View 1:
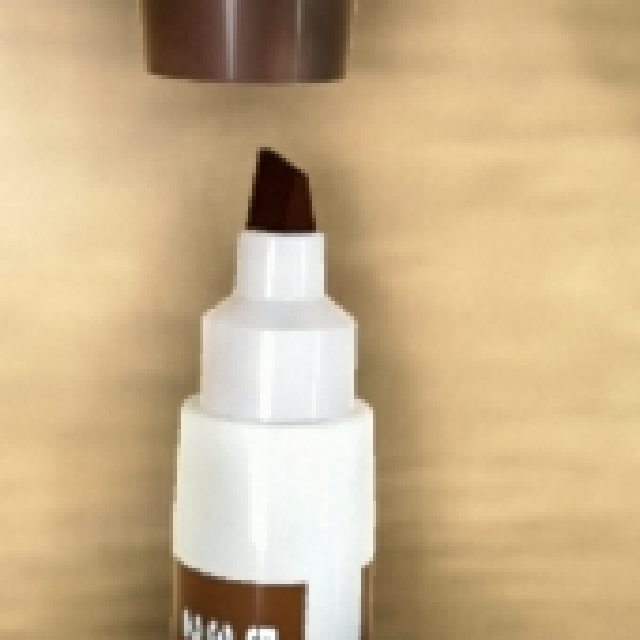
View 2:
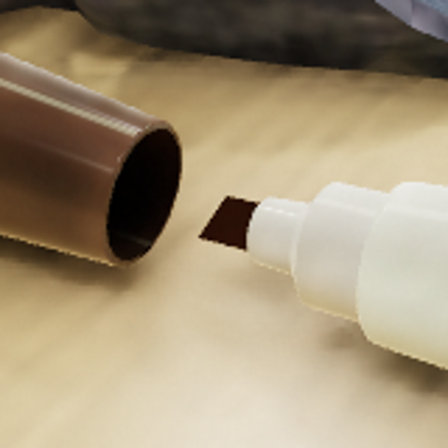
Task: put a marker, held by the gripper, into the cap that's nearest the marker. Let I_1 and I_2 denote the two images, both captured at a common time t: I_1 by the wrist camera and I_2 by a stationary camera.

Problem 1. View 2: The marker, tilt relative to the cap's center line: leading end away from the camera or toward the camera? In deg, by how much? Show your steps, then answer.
Leading end at (205, 220)
20 mm back along its center line: (385, 265)
If it were straight, that would be at (385, 283)
The difference has a component of 4.4 px toward the camera
At about 3.28 px/mm, that's 4.4 / 3.28 = 1.3 mm
Its back end leans asin(1.3 / 20) = 4° that way, so its leading end points away from the camera
Final answer: away, 4°

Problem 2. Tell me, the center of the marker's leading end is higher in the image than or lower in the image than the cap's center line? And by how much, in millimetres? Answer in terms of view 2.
lower, 0.5 mm

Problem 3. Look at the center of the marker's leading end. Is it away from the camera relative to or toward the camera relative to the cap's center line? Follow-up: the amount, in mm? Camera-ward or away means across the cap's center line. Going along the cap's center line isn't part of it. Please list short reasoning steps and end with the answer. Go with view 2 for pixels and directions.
View 2: leading end at (205, 220), cap at (144, 194)
View 1: leading end at (279, 148), cap at (247, 75)
Let g be the gap along the axis, d the offset away from view 2's camera, and s the offset downward in view 2
s ≈ 0.5 mm
In view 2 it looks 6.6 mm out along the axis: 0.9 g + 0.45 d = 6.6
In view 1 it looks 2.6 mm across the axis (right is positive): 0.81 d - 0.59 s = 2.6
Solving: g = 5.5 mm, d = 3.6 mm
Final answer: away, 3.6 mm

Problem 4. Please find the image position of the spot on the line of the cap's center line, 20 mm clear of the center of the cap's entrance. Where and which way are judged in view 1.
(244, 332)

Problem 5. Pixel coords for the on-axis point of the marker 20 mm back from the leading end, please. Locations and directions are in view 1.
(273, 396)

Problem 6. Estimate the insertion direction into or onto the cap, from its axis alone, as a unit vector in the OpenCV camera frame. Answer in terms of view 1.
[0.03, -0.94, -0.35]

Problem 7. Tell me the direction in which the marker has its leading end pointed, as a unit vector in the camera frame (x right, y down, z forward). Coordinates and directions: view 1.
[0.03, -0.97, -0.25]

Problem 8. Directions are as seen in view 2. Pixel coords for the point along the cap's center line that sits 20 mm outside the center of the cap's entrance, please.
(321, 256)

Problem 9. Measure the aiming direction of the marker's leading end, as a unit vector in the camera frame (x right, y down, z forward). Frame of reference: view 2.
[-0.85, -0.15, 0.51]

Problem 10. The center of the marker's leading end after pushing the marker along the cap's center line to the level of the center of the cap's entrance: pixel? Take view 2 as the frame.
(157, 204)

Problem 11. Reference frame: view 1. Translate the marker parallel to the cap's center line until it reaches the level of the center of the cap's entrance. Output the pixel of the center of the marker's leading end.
(280, 73)

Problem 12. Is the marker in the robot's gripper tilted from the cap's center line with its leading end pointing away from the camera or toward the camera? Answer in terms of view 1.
away
